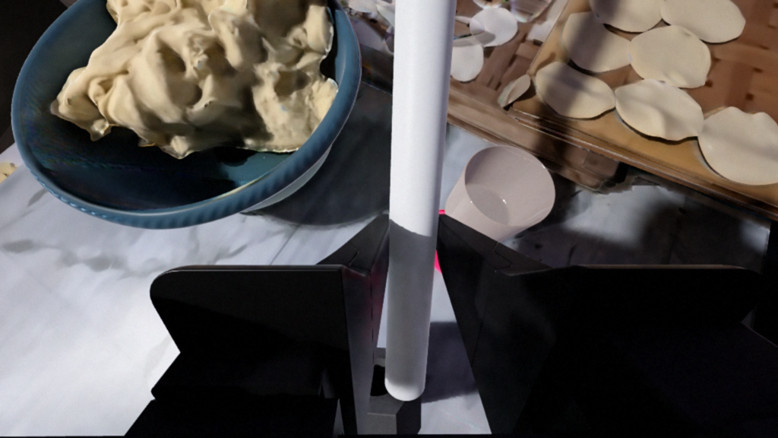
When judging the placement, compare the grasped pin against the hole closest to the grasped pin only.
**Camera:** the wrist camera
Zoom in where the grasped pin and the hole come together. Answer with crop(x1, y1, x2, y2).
crop(290, 208, 520, 438)
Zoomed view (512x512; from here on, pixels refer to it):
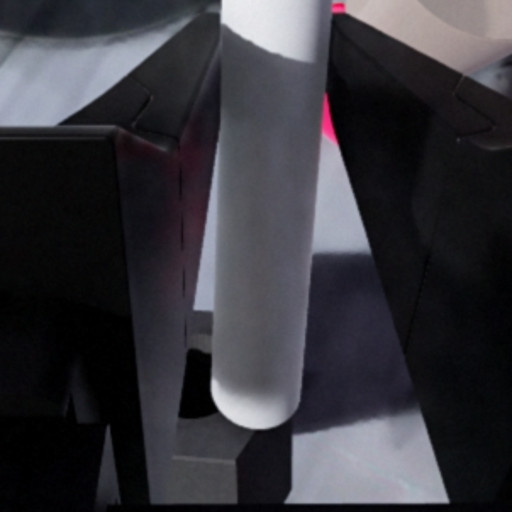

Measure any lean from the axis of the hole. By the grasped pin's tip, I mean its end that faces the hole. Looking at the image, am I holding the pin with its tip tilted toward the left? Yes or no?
Yes

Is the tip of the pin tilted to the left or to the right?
The tip is tilted to the left.

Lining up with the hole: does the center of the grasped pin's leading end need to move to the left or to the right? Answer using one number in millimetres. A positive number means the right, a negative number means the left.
-14.0

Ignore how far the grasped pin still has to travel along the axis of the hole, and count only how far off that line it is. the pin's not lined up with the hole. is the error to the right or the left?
to the right

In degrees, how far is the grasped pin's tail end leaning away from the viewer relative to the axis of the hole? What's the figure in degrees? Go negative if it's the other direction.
0

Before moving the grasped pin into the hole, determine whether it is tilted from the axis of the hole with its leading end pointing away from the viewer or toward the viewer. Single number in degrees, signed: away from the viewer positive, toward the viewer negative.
0

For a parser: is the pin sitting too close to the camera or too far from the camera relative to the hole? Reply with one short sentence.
It is too close to the camera.

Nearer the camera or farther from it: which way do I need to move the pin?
Farther from it.

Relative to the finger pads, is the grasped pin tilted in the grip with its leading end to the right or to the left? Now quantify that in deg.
1 degree left
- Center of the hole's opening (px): [194, 372]
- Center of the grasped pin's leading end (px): [255, 387]
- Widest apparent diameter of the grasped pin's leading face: 90 px
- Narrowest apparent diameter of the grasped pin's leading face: 78 px
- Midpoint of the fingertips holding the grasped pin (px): [263, 38]
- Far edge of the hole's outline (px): [195, 334]
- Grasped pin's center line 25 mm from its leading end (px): [260, 295]
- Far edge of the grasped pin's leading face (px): [252, 350]
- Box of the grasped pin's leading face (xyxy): [211, 350, 300, 430]
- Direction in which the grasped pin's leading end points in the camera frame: [-0.03, 0.96, 0.27]
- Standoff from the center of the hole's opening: 1.6 mm
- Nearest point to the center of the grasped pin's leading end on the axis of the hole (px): [194, 367]
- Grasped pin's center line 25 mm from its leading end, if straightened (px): [253, 294]
